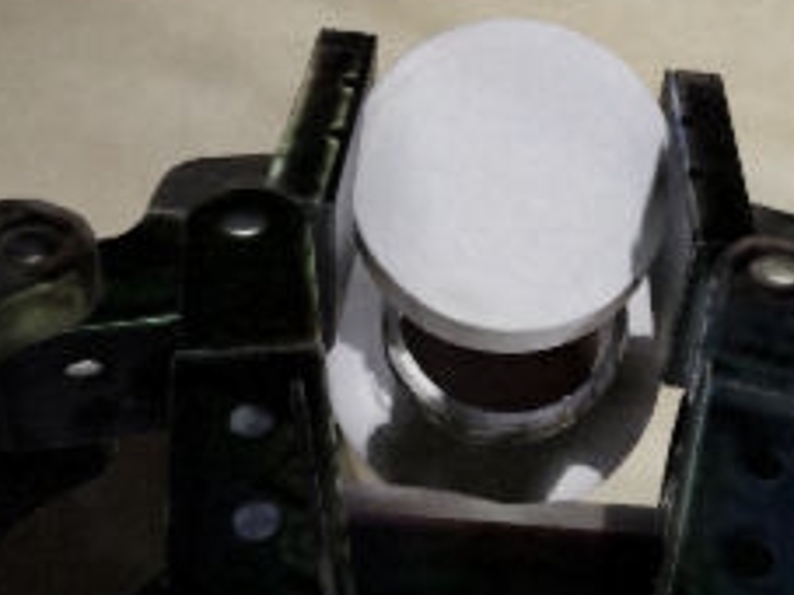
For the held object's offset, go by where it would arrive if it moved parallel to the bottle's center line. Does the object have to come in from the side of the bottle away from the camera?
Yes
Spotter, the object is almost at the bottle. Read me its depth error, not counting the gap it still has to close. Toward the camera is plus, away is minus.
-7.3 mm
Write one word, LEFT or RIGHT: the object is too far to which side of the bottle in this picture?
LEFT
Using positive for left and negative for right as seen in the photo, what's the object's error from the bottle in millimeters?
+3.2 mm
